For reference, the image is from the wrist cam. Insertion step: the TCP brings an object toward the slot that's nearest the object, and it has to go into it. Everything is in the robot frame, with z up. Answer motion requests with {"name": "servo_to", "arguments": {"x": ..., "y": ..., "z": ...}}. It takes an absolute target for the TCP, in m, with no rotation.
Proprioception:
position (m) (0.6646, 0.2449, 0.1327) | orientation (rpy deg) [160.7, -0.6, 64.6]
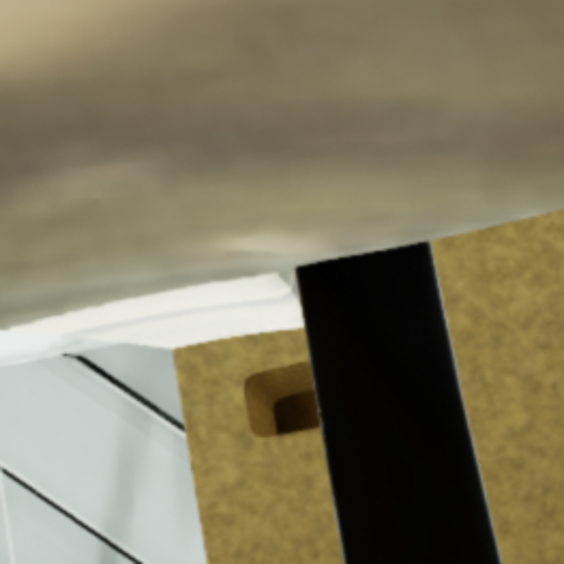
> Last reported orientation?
[160.7, -0.6, 64.6]

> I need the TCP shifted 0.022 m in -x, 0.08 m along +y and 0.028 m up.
{"name": "servo_to", "arguments": {"x": 0.6426, "y": 0.3249, "z": 0.1607}}
